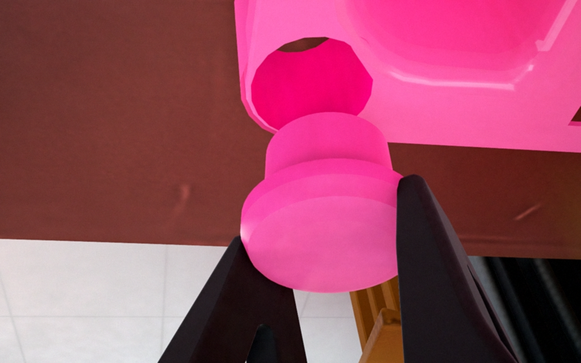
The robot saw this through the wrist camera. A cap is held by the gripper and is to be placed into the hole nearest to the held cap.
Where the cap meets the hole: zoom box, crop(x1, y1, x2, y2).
crop(180, 10, 500, 330)
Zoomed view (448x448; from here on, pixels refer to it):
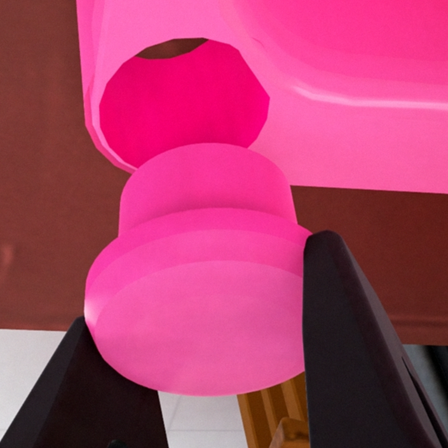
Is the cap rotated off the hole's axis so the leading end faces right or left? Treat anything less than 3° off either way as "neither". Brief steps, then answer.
Leading end at (205, 206)
20 mm back along its center line: (214, 336)
If it were straight, that would be at (232, 329)
The difference has a component of 18.7 px left
At about 8.93 px/mm, that's 18.7 / 8.93 = 2.1 mm
Its back end leans asin(2.1 / 20) = 6° that way, so its leading end points right
Final answer: Right
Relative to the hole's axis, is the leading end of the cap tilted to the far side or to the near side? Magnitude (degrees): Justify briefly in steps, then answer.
If it were straight, the cap would be seen about 45° from end-on
It's seen about 47° from end-on
Its back end leans 47 - 45 = 2° to the far side, so its leading end points to the near side
Final answer: Near side, 2°
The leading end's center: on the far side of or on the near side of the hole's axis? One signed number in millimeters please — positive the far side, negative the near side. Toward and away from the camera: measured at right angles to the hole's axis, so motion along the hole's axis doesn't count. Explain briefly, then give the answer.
Leading end at (205, 206), hole at (184, 112)
Gap along the axis ≈ 15.8 mm
Pushed straight in, it lands at (189, 129)
Its miss has a component of 17.9 px to the far side
Scale that way ≈ 5.6 px/mm
Offset = 17.9 / 5.6 = 3.2 mm
Final answer: 3.2
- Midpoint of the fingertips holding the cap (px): (220, 301)
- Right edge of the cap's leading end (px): (291, 194)
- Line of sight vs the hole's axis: 38°
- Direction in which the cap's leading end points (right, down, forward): [-0.01, -0.76, 0.65]
